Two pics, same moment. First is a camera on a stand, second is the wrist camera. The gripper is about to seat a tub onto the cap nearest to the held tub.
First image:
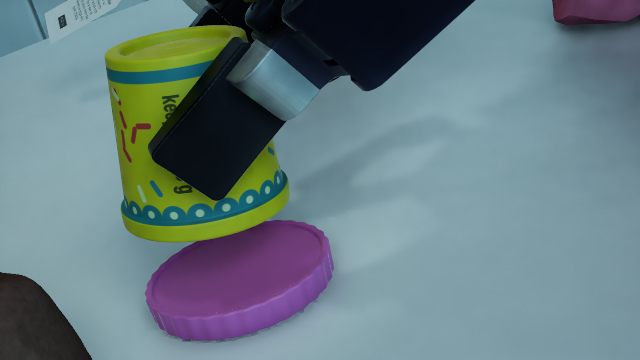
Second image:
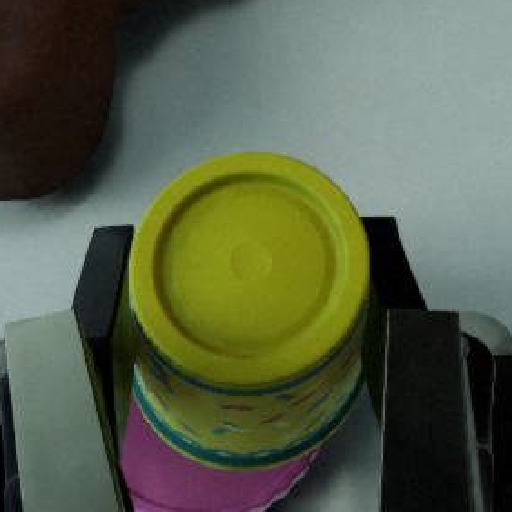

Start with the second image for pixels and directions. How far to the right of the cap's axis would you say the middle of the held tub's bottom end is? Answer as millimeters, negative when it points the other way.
8.8
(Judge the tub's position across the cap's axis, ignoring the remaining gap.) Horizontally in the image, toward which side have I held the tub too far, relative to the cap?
The right.
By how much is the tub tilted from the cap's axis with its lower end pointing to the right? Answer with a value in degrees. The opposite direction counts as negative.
0.7
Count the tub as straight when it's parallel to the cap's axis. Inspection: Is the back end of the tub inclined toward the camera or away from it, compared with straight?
The back end is inclined 6.6° toward the camera.
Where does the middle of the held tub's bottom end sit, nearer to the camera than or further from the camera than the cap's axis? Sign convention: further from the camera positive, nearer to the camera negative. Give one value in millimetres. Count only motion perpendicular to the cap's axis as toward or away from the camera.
1.8
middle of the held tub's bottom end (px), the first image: (207, 206)
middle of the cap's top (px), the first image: (237, 268)
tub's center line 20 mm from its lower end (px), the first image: (194, 139)
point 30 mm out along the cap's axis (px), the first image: (205, 170)
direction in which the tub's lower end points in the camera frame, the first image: [0.14, 0.92, 0.35]
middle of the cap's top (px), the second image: (206, 382)
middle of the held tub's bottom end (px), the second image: (250, 339)
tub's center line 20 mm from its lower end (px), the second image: (250, 309)
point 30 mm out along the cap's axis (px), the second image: (202, 324)
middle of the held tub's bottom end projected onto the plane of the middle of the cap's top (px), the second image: (249, 370)
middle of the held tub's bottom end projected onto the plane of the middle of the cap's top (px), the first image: (224, 258)
